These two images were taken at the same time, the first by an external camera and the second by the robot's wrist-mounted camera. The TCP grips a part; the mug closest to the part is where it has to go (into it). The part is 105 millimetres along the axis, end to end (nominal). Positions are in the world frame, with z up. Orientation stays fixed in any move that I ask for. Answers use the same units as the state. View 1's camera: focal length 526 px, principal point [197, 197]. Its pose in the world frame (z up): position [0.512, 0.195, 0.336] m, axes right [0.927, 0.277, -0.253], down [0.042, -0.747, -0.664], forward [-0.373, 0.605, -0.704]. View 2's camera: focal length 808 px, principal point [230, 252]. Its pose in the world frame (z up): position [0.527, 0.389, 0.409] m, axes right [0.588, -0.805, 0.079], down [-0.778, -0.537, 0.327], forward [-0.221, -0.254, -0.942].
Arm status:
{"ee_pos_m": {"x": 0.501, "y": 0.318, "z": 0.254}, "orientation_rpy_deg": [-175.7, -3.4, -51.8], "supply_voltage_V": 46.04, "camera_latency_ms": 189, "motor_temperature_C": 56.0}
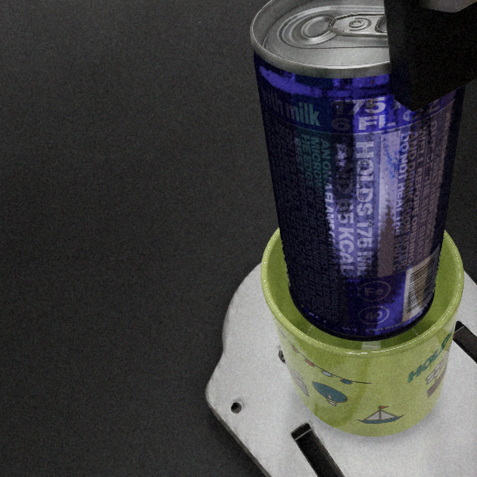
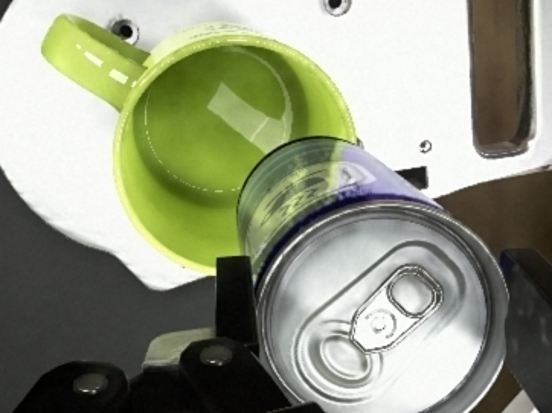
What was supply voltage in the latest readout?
46.04 V

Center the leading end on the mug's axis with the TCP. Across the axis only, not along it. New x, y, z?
{"x": 0.497, "y": 0.344, "z": 0.254}
